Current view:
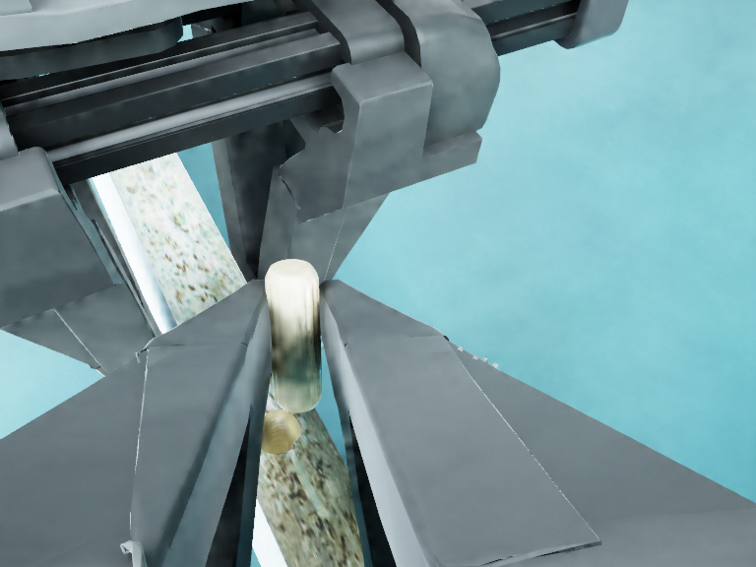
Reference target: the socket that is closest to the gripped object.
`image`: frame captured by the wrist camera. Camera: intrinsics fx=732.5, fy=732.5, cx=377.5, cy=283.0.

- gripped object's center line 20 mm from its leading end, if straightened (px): [295, 334]
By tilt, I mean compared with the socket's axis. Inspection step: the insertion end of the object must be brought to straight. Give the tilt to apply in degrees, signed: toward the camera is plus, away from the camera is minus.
-25°
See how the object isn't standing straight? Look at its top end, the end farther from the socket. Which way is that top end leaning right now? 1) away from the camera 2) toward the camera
1
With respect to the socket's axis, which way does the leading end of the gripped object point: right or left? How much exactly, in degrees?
0°
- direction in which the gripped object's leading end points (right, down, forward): [-0.01, 0.89, 0.46]
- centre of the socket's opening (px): [277, 431]
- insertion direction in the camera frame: [-0.07, 0.61, 0.79]
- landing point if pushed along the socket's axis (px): [299, 427]
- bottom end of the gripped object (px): [298, 402]
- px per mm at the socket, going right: 5.9
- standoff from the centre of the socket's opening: 9 mm
